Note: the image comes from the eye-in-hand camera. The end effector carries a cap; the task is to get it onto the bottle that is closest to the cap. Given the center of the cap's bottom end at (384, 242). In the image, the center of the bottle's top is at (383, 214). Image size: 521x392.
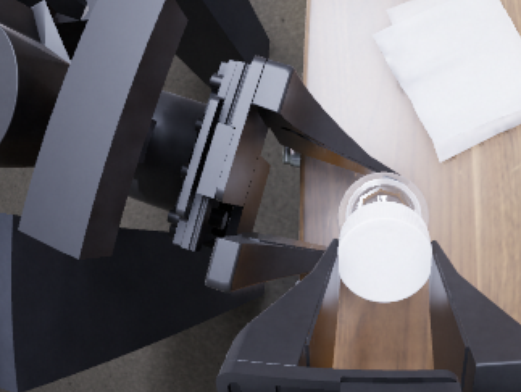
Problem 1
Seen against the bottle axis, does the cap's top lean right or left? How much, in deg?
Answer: 0°
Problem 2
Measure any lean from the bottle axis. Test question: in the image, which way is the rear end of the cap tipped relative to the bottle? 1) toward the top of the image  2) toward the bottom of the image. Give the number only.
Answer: 2
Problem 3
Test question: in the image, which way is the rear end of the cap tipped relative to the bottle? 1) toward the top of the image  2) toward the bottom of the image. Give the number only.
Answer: 2
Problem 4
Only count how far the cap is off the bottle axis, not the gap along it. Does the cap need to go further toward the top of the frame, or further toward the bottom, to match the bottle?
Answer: Further toward the top
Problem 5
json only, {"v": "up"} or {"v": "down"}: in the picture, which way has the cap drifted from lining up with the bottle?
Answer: {"v": "down"}
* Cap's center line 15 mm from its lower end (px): (384, 259)
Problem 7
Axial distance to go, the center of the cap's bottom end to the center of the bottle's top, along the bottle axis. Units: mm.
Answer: Unclear when looking along the axis: roughly 15 to 39 mm. A look from the side would settle it.
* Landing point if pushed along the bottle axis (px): (383, 242)
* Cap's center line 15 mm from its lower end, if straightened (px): (384, 243)
